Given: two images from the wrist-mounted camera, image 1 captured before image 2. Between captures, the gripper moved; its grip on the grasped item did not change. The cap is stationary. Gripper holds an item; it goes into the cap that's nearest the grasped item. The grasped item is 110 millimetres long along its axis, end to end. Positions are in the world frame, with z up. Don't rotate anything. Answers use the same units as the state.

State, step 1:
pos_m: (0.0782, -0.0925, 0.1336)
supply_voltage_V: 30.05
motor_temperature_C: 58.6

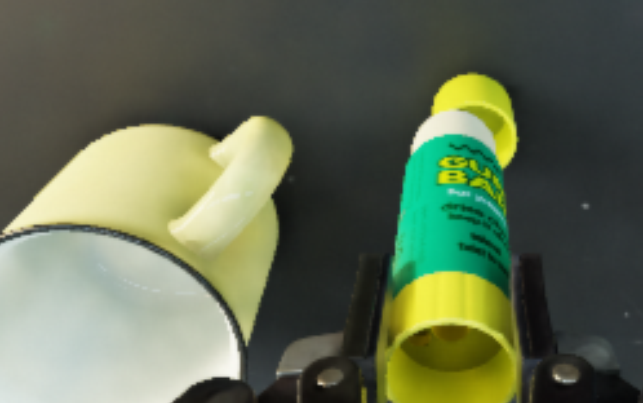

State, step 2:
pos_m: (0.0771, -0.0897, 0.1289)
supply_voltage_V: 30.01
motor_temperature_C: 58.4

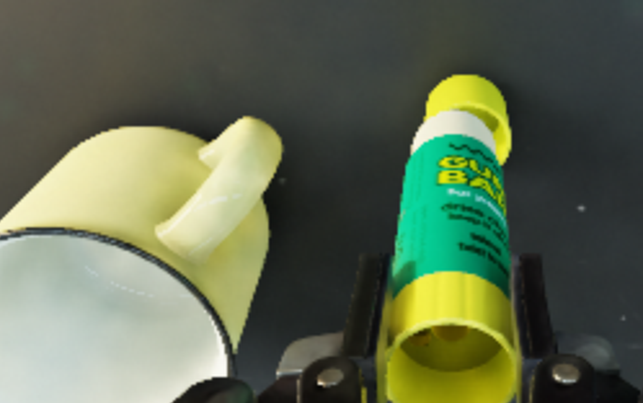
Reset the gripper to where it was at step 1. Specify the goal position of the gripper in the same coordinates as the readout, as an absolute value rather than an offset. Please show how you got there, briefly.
Now at (0.0771, -0.0897, 0.1289)
Move by (0.0011, -0.0028, 0.0047)
x: 0.0771 + 0.0011 = 0.0782
y: -0.0897 - 0.0028 = -0.0925
z: 0.1289 + 0.0047 = 0.1336
So: (0.0782, -0.0925, 0.1336)
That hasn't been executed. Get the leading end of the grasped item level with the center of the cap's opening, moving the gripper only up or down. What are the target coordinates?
(0.0771, -0.0897, 0.1136)
